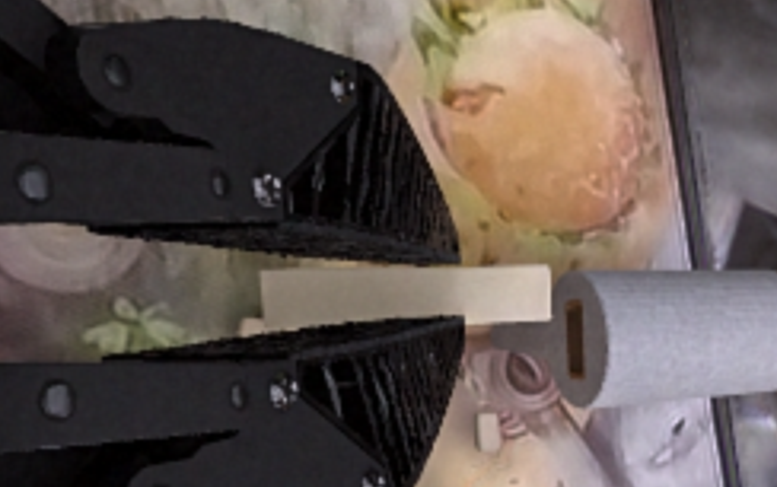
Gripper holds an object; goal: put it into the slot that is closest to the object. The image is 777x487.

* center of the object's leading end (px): (550, 292)
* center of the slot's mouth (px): (574, 339)
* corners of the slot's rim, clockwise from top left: (565, 305), (580, 305), (584, 374), (569, 373)
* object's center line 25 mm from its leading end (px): (419, 295)
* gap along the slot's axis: 0.0061 m
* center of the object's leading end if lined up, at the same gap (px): (547, 341)
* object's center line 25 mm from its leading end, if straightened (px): (426, 294)
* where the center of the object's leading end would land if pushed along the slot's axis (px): (578, 292)
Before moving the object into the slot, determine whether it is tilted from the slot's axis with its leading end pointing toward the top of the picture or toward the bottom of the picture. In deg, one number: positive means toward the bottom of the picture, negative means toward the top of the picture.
0.0
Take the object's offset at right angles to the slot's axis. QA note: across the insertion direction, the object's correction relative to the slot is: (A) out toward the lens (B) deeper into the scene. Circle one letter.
B
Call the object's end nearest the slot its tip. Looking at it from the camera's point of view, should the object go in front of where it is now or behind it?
behind
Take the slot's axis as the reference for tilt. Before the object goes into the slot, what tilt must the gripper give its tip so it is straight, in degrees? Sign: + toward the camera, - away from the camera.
-17.3°
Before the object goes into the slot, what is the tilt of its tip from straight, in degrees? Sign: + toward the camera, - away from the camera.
+17.3°
